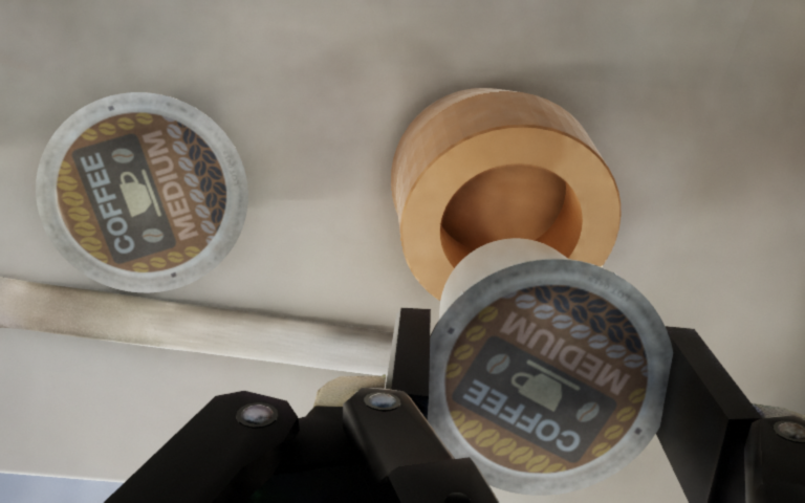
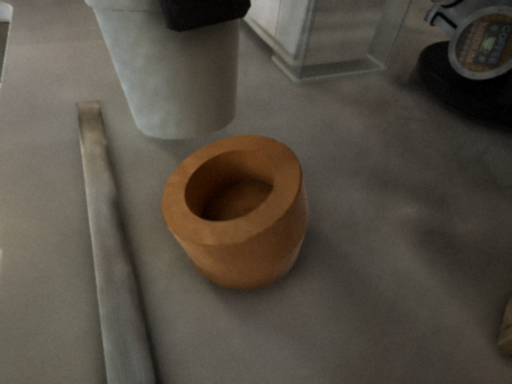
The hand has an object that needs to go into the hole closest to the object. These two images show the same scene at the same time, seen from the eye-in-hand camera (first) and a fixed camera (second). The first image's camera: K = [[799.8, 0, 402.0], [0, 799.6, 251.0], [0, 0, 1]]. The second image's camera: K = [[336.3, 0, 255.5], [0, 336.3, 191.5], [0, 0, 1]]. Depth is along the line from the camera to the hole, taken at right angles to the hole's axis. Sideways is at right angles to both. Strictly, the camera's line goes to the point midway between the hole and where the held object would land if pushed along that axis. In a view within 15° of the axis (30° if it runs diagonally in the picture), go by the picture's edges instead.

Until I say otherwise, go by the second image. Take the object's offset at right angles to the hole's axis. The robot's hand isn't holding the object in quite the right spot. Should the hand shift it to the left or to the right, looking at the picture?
It should shift it to the right.

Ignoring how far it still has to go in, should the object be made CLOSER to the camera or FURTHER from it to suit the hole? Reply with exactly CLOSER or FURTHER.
CLOSER

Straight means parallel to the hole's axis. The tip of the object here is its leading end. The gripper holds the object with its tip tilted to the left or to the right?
The tip is tilted to the left.

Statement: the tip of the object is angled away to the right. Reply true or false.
false

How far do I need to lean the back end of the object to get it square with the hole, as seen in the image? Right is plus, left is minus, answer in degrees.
-15°

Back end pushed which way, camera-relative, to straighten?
Toward the camera.

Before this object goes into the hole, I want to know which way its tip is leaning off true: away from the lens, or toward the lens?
Toward the lens
